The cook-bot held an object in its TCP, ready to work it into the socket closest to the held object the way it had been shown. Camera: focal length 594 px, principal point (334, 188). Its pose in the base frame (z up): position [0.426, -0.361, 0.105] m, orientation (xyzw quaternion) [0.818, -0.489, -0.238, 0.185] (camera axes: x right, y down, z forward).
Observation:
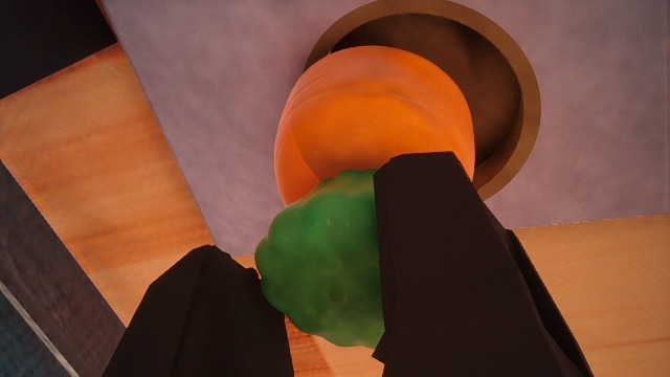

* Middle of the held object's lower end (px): (376, 131)
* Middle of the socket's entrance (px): (413, 117)
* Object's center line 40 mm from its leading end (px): (354, 276)
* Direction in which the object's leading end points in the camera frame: [0.13, -0.61, 0.78]
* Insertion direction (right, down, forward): [0.21, -0.54, 0.82]
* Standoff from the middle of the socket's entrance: 3 mm
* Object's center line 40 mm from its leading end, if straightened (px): (334, 257)
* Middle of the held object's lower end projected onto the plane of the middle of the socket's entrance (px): (378, 123)
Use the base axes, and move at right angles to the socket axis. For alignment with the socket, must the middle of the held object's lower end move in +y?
No
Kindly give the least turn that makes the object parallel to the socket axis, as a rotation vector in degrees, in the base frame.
[-6, 2, 0]
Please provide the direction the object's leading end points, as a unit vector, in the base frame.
[0.04, 0.10, -0.99]
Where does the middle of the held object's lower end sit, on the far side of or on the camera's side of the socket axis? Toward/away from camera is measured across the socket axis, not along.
Far side
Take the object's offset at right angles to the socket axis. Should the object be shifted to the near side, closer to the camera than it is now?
Yes
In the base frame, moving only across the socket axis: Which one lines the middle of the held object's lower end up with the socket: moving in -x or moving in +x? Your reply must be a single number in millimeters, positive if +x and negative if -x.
+5
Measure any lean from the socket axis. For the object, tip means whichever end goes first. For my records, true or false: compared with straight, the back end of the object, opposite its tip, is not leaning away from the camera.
False
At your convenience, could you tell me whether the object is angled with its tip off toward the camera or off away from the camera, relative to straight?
Toward
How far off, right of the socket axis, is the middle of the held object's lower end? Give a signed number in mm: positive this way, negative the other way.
-6
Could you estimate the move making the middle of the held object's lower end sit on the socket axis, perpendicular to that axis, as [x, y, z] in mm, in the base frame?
[4.8, -5.4, 0.0]
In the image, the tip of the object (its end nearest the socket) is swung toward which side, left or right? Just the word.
left
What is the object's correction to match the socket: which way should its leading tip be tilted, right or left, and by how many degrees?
Right, 5 degrees
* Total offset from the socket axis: 7 mm
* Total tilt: 6 degrees
